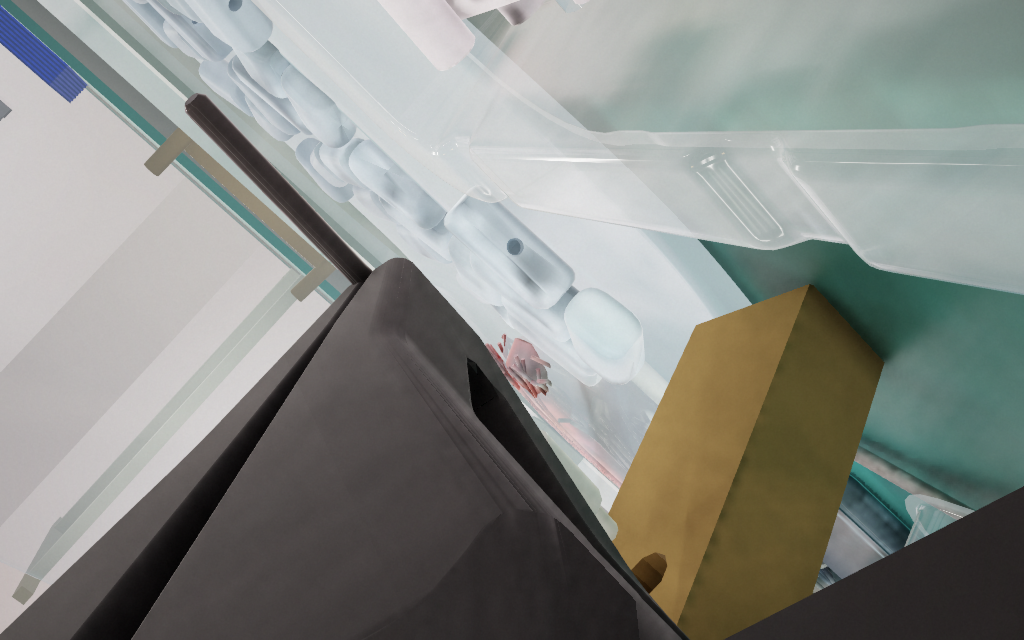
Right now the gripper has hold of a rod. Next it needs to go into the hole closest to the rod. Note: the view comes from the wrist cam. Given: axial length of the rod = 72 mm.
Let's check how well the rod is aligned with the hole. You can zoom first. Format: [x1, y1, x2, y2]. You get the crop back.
[560, 500, 690, 630]
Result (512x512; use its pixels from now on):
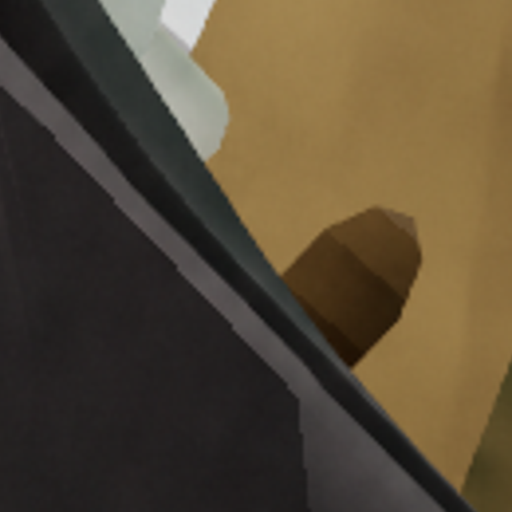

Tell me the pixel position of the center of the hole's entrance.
[337, 298]

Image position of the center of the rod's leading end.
[192, 135]

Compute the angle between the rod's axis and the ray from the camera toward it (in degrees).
44 deg

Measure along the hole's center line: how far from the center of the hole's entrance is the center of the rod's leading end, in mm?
6.7 mm

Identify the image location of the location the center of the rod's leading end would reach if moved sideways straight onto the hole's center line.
[194, 172]

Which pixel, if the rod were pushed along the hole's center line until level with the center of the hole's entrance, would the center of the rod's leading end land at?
[332, 260]

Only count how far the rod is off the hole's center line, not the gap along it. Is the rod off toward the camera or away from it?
away

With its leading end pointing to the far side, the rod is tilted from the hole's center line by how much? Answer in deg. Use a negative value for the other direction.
17

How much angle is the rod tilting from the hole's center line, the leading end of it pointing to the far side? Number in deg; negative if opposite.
17

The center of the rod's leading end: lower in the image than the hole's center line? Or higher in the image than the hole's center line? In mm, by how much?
higher, 0.8 mm

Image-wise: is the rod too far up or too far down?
Too far up
